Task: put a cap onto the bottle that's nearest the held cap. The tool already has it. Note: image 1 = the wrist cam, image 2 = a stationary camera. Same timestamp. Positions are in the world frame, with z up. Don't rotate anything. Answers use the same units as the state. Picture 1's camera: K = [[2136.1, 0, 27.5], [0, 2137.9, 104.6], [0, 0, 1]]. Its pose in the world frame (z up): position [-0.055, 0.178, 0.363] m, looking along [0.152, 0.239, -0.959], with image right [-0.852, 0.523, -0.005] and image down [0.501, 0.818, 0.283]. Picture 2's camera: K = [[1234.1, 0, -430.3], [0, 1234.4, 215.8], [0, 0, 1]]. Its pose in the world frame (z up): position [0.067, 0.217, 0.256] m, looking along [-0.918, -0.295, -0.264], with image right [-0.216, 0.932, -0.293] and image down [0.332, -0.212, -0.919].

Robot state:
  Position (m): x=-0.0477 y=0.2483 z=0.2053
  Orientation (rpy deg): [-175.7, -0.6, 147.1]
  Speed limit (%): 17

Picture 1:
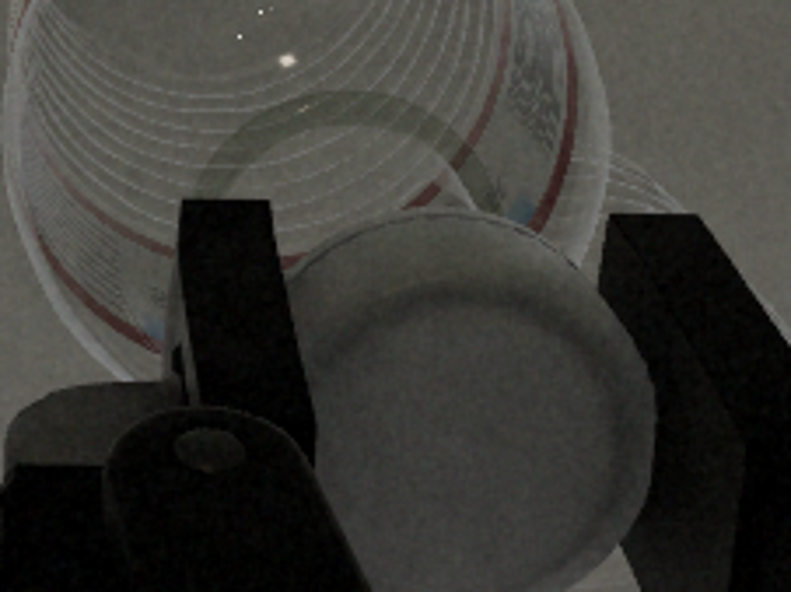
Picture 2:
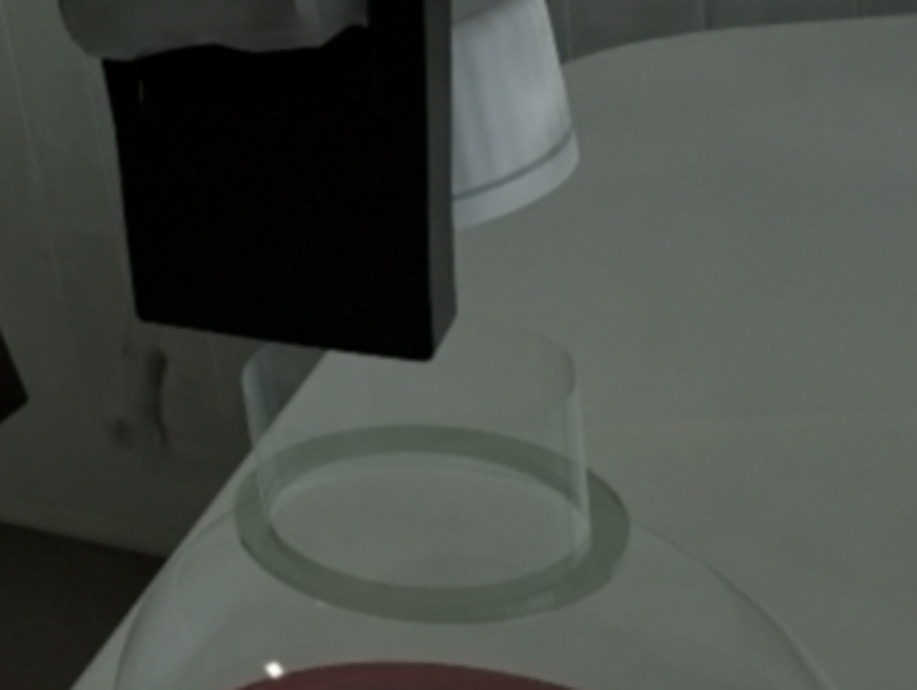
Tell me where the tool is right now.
x=-0.0477 y=0.2483 z=0.2053
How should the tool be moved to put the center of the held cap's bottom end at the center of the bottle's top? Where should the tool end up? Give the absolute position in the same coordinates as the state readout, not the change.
x=-0.0453 y=0.2477 z=0.1745
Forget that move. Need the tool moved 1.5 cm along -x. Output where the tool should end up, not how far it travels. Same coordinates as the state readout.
x=-0.0627 y=0.2483 z=0.2053
